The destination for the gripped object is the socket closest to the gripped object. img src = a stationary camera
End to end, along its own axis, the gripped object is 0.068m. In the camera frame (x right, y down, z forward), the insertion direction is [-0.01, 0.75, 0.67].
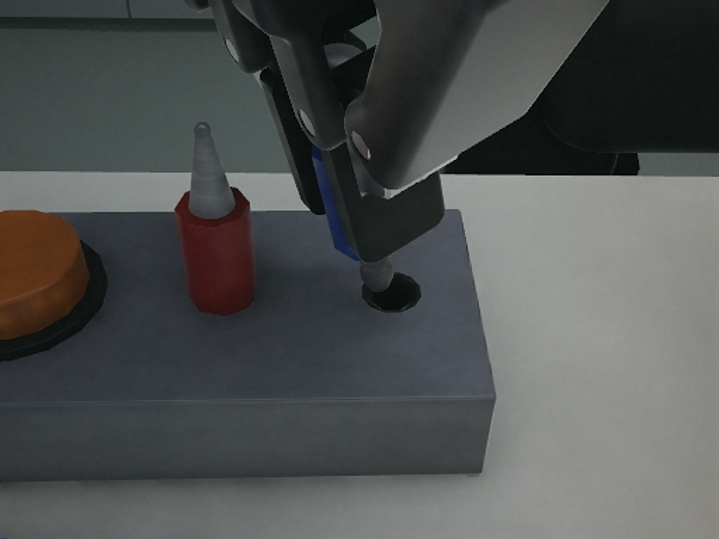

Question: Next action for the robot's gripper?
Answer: Tilt the gripped object's top 9 degrees to the right and 7 degrees away from the viewer, pivoting on its lower end. Move the gripped object 3 mm to the right and 5 mm away from the viewer. Then guide it straight in.
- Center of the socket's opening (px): [391, 291]
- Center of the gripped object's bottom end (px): [379, 284]
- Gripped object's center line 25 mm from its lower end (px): [364, 212]
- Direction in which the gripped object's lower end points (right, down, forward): [0.15, 0.65, 0.74]
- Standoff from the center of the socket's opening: 7 mm
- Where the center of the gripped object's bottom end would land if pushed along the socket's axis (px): [378, 304]
